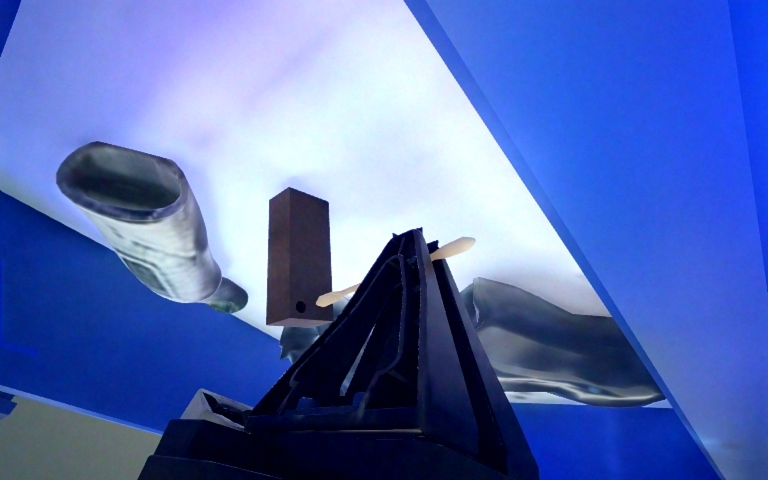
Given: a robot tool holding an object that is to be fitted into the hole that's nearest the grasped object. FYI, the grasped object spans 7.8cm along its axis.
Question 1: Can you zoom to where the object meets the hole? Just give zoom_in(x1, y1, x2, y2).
zoom_in(270, 250, 370, 350)
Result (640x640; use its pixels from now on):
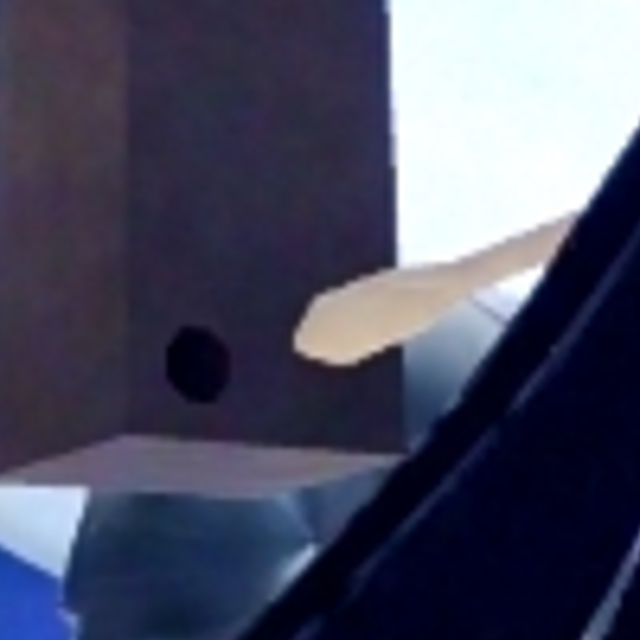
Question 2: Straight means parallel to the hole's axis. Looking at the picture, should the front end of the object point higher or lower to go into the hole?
higher
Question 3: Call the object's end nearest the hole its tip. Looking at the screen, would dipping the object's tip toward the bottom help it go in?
No
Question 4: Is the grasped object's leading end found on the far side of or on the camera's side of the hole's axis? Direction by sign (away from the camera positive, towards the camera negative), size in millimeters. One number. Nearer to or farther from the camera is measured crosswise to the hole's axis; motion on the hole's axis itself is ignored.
-2
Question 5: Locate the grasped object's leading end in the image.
(302, 341)
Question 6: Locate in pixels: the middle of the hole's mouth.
(198, 365)
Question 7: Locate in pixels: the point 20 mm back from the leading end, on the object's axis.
(505, 260)
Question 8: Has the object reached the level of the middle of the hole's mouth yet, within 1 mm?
no
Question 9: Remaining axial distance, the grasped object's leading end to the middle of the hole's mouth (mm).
14 mm
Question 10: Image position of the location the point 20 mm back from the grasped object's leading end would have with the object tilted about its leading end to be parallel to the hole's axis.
(502, 277)
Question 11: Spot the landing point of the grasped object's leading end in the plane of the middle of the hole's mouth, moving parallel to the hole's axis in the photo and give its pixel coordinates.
(178, 382)
